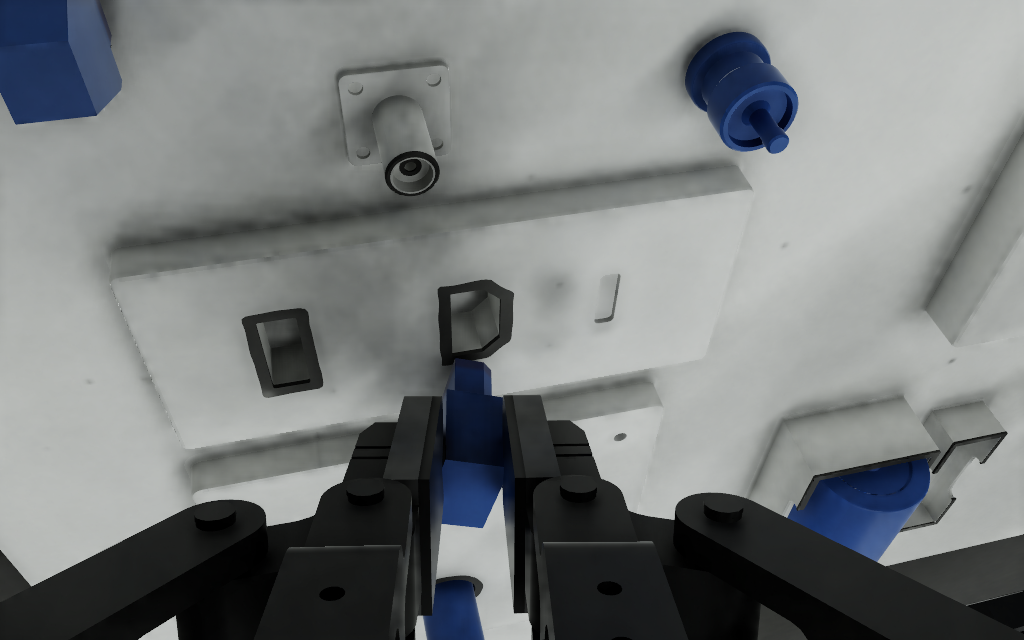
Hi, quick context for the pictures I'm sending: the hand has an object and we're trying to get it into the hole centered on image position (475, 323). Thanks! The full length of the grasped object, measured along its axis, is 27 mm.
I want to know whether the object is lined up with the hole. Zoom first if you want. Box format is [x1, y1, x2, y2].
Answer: [280, 200, 630, 550]
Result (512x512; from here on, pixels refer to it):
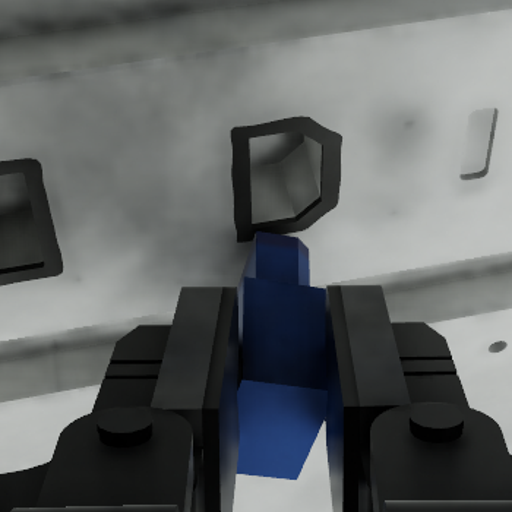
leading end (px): x=270, y=273
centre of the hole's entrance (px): x=286, y=180
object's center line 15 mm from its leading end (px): x=270, y=359
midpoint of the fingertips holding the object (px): x=282, y=382
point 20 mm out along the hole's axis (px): x=319, y=295
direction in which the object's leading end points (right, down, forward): [-0.04, -0.71, 0.70]
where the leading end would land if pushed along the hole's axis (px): x=266, y=255
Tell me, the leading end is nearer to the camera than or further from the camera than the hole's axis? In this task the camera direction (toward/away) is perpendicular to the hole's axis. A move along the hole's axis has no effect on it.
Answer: further
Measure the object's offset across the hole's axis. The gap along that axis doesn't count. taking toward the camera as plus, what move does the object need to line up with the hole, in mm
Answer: +15 mm
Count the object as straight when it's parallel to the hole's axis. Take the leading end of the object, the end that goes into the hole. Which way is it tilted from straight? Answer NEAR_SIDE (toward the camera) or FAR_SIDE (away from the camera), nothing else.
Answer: FAR_SIDE
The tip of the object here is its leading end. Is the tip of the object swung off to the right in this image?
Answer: Yes.
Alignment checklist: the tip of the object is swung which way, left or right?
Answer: right
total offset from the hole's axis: 16 mm
